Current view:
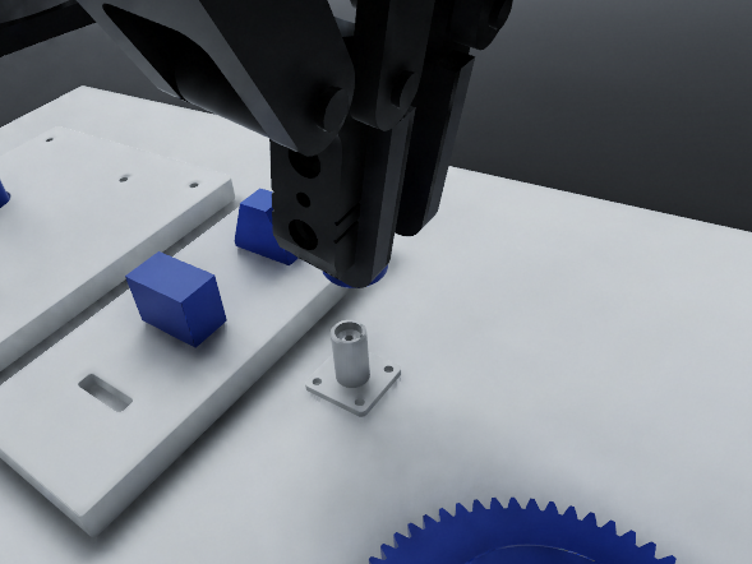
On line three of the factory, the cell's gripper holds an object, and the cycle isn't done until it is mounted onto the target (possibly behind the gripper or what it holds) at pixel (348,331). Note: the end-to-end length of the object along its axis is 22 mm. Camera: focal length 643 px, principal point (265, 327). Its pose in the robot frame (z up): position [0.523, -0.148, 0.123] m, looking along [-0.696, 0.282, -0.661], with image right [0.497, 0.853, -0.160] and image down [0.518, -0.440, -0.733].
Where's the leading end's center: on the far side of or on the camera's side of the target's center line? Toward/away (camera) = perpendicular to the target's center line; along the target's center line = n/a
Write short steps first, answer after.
Leading end at (354, 267), target at (348, 331)
Gap along the axis ≈ 13.2 mm
Pushed straight on, it lands at (358, 312)
Its miss has a component of 18.2 px away from the camera
Scale that way ≈ 2.9 px/mm
Offset = 18.2 / 2.9 = 6.3 mm
=> far side
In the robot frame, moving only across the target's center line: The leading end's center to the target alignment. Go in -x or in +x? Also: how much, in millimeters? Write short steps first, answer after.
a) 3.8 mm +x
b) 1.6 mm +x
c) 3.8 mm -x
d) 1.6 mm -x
Move right ≈ -2.7 mm, along [0.54, 0.84, 0.00]
Move away from the camera ≈ -6.3 mm, along [-0.84, 0.54, 0.00]
x: -2.7 × 0.54 + -6.3 × -0.84 = 3.8 mm
=> a
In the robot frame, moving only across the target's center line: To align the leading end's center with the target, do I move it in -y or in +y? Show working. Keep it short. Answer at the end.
Move right ≈ -2.7 mm, along [0.54, 0.84, 0.00]
Move away from the camera ≈ -6.3 mm, along [-0.84, 0.54, 0.00]
y: -2.7 × 0.84 + -6.3 × 0.54 = -5.7 mm
=> -y
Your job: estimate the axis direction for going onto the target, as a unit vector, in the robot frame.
[0.00, 0.00, -1.00]
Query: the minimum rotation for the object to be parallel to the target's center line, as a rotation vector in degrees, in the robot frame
[0, -5, 0]
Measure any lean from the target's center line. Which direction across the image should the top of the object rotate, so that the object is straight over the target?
Left
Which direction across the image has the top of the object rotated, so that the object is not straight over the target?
Right
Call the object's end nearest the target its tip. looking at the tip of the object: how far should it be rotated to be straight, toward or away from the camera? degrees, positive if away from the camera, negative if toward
-4°
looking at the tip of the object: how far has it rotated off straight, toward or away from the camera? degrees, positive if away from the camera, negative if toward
+4°
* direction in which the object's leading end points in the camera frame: [0.11, 0.68, 0.72]
